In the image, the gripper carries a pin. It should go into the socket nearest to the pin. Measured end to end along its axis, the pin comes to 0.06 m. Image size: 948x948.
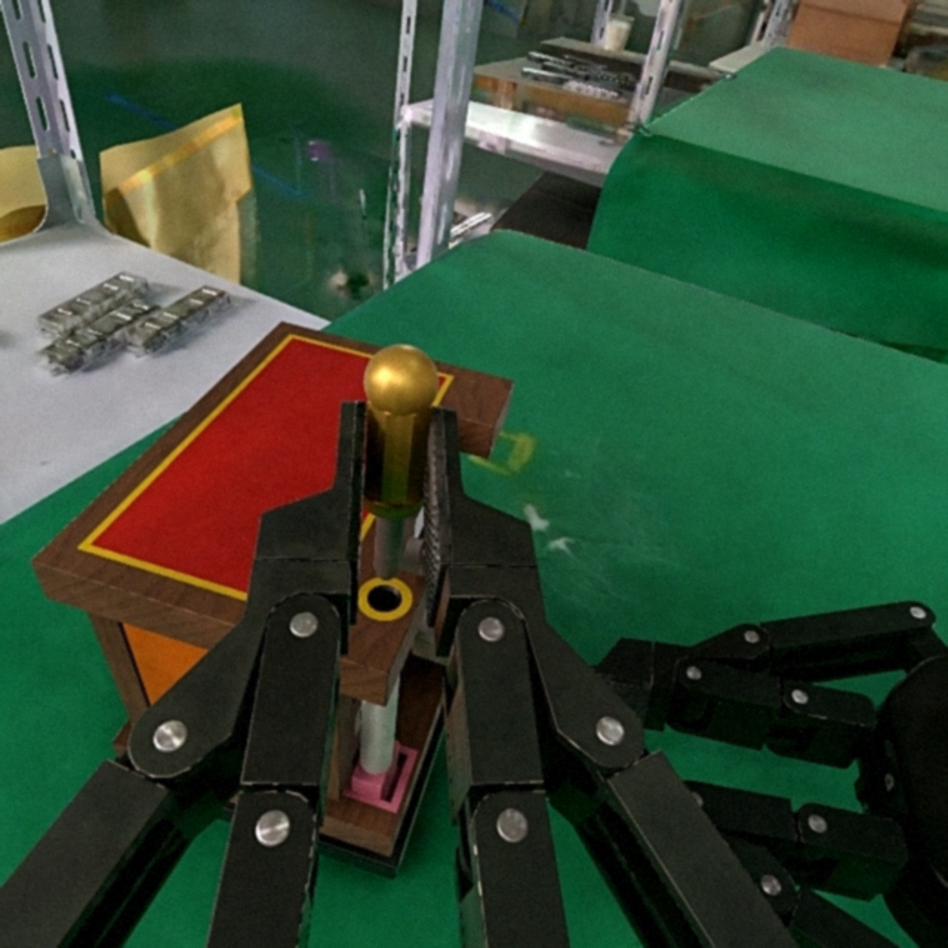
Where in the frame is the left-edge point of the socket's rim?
(369, 597)
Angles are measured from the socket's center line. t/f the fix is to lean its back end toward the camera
true
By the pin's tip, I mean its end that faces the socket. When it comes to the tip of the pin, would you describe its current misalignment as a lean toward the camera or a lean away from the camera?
Toward
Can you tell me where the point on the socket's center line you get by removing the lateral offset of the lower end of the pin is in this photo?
(385, 583)
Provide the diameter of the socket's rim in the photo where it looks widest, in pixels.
31
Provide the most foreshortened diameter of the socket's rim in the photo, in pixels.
24
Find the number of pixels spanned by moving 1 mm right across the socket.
4.2
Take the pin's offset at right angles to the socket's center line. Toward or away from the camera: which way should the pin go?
Toward the camera
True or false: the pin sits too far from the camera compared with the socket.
True
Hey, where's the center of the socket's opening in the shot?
(384, 598)
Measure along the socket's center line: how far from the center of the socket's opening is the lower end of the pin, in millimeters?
5 mm
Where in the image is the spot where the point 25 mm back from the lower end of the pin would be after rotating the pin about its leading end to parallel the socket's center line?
(390, 497)
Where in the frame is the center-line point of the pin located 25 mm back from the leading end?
(392, 494)
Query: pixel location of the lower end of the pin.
(386, 574)
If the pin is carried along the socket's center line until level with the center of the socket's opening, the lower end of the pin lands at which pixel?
(385, 589)
